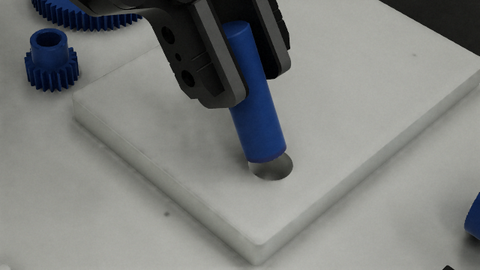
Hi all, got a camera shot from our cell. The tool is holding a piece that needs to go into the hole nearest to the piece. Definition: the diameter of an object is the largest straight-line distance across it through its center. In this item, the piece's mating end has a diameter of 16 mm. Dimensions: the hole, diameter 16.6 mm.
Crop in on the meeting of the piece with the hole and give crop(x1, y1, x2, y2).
crop(160, 10, 410, 260)
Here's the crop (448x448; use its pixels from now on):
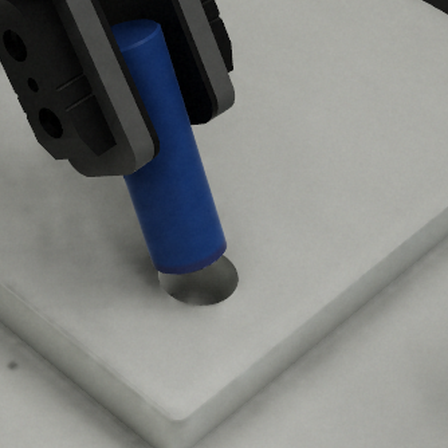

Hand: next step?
Tilt the piece's back end 22 degrees right and 16 degrees towards the camera, pivoting on its bottom. Move the piece 2.2 mm right and 2.1 mm away from the camera. Then push it straight in.

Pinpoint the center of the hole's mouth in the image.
[198, 275]

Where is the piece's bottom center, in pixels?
[190, 255]

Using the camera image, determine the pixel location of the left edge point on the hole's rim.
[158, 270]

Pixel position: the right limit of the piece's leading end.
[227, 247]

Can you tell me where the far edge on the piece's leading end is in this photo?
[196, 236]

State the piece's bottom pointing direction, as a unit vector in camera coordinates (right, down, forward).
[0.28, 0.86, 0.43]

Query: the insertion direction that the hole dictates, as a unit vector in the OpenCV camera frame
[-0.06, 0.71, 0.70]

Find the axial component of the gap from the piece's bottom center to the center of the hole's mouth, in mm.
7.8 mm

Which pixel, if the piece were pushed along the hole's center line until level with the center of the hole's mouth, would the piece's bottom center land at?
[187, 281]

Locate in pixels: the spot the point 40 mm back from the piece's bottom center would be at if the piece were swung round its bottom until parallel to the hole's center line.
[208, 107]
